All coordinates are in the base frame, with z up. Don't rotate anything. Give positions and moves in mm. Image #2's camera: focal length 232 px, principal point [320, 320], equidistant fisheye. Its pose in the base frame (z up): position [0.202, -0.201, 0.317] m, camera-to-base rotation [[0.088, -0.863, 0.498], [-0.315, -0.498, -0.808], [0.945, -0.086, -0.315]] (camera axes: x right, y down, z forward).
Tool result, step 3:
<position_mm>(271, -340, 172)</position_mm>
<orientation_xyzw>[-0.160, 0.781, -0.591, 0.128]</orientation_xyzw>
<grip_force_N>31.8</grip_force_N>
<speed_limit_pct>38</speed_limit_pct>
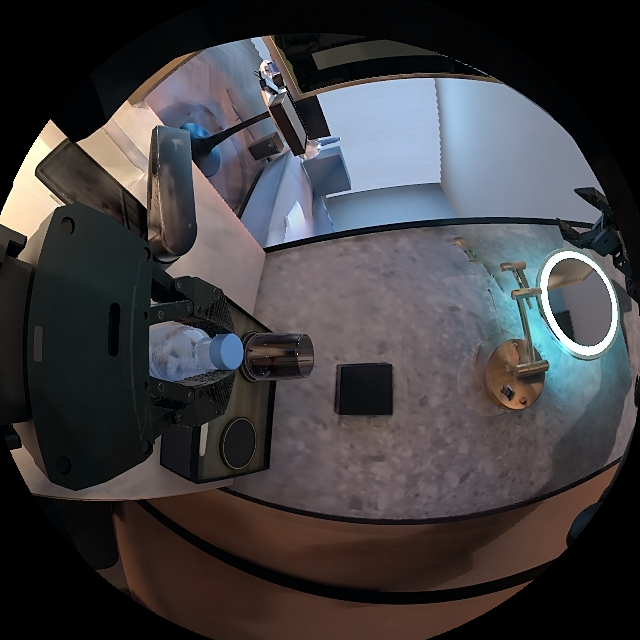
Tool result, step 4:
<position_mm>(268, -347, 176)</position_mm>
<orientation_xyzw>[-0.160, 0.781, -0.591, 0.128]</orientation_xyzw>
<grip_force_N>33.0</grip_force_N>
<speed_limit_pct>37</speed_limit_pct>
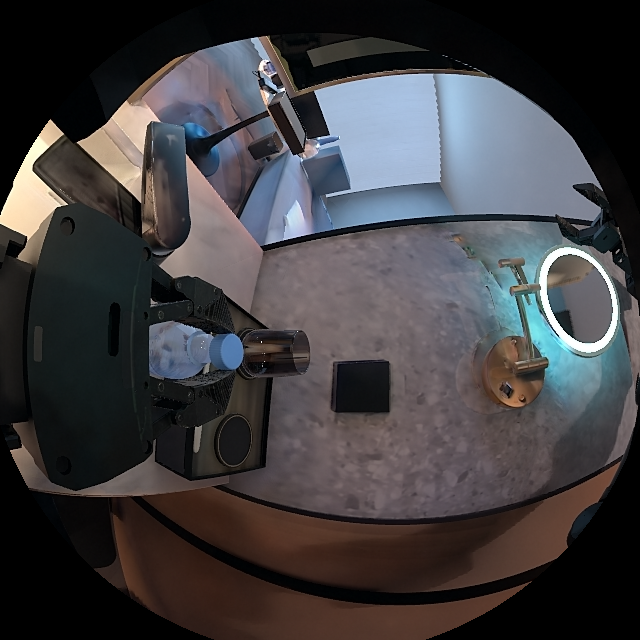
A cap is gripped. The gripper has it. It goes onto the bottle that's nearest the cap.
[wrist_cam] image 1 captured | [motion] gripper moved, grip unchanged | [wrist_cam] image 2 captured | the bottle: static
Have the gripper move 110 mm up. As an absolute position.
(268, -347, 286)
